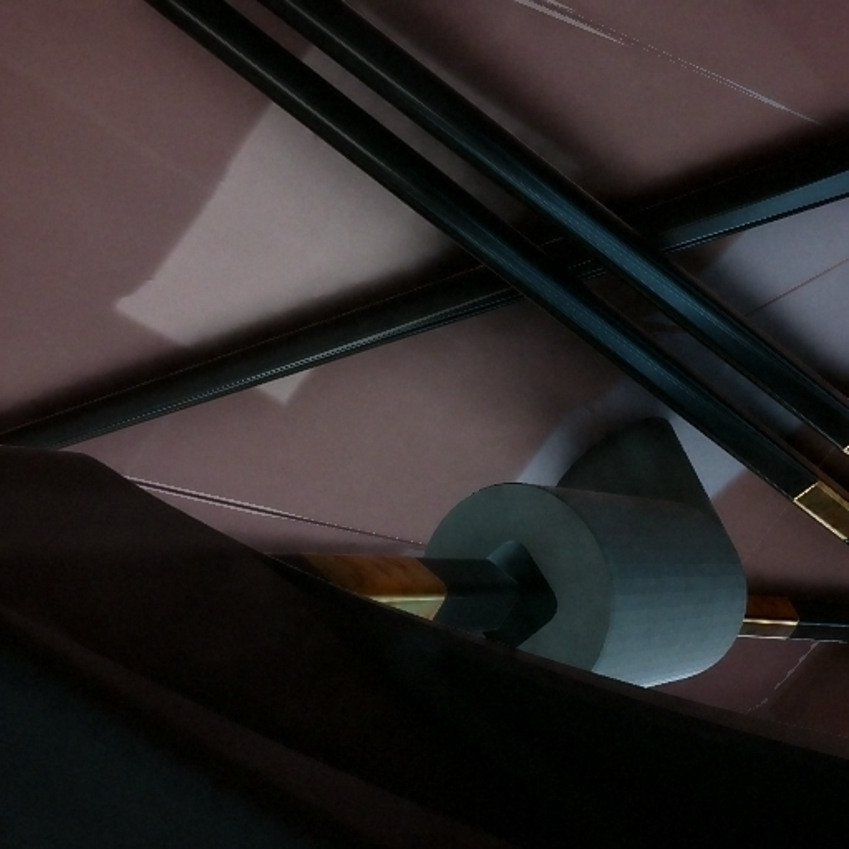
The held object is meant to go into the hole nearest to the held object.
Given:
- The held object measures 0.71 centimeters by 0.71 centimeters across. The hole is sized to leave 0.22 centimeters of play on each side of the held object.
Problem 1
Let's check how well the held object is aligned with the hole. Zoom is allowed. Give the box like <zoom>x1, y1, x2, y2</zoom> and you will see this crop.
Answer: <zoom>320, 440, 640, 760</zoom>
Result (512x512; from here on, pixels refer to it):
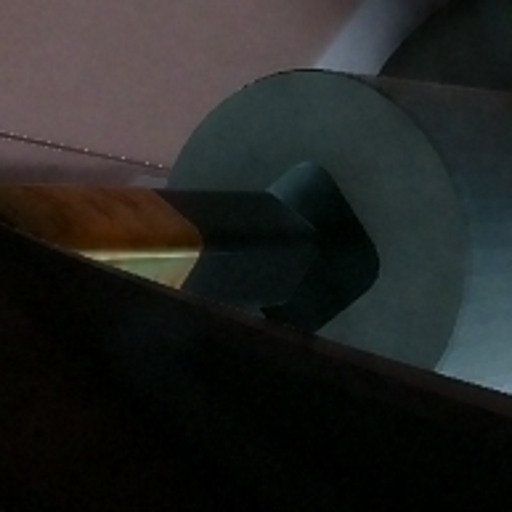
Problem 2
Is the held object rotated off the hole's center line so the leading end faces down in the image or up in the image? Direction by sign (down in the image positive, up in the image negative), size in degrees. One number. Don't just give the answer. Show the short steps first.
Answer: Leading end at (273, 247)
10 mm back along its center line: (208, 249)
If it were straight, that would be at (198, 251)
The difference has a component of 0.9 px up in the image
At about 14.22 px/mm, that's 0.9 / 14.22 = 0.1 mm
Its back end leans asin(0.1 / 10) = 1° that way, so its leading end points down in the image
So: 1
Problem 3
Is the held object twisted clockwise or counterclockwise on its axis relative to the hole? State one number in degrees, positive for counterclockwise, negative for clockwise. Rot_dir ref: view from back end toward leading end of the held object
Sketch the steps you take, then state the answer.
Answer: Across its leading end, its midline runs from (250, 284) to (297, 210)
Matched to the hole, that would run from (241, 273) to (307, 221)
So it's rolled about 19° counterclockwise
So: 19
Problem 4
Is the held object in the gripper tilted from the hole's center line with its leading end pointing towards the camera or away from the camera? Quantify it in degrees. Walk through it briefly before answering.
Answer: Leading end at (273, 247)
10 mm back along its center line: (208, 249)
If it were straight, that would be at (198, 251)
The difference has a component of 9.9 px towards the camera
At about 11.44 px/mm, that's 9.9 / 11.44 = 0.9 mm
Its back end leans asin(0.9 / 10) = 5° that way, so its leading end points away from the camera
So: away, 5°
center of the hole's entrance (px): (300, 251)
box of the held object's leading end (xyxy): [218, 183, 331, 313]
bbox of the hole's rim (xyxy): [216, 148, 391, 355]
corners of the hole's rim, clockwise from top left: (216, 232), (314, 148), (391, 272), (286, 355)
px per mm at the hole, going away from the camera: 10.9
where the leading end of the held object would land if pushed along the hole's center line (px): (297, 246)
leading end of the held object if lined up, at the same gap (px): (277, 252)
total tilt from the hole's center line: 5°
